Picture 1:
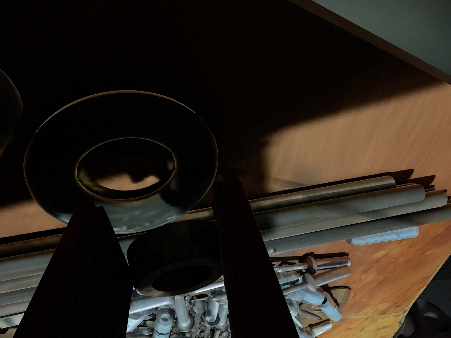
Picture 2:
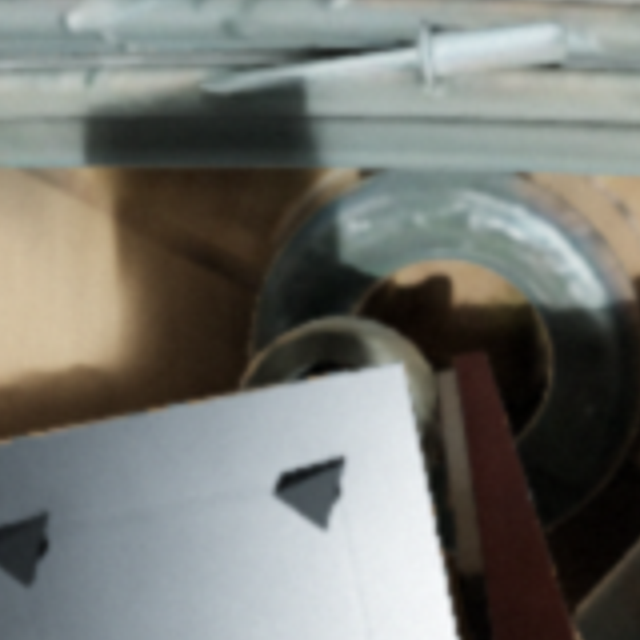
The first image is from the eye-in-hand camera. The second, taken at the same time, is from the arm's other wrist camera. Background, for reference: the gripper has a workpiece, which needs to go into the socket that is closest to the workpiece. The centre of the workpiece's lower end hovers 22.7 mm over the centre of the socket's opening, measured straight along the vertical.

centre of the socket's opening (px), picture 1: [129, 183]
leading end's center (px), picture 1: [176, 245]
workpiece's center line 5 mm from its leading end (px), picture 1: [180, 265]
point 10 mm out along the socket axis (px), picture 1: [133, 212]
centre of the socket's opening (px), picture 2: [443, 370]
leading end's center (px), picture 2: [343, 417]
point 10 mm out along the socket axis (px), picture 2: [433, 389]
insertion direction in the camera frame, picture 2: [0.13, -0.28, 0.95]
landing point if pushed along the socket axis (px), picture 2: [374, 373]
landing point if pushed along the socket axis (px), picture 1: [161, 177]
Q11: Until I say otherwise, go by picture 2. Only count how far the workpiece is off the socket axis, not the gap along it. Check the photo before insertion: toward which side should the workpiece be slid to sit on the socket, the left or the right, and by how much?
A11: The right, 8.8 mm
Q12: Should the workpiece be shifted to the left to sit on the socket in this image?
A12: No
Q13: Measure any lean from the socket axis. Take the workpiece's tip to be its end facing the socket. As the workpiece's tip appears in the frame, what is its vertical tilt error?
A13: Tip tilted down
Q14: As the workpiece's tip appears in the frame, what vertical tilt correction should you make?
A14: Tip tilted up
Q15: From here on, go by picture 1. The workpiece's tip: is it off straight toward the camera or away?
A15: Toward, by 8°.
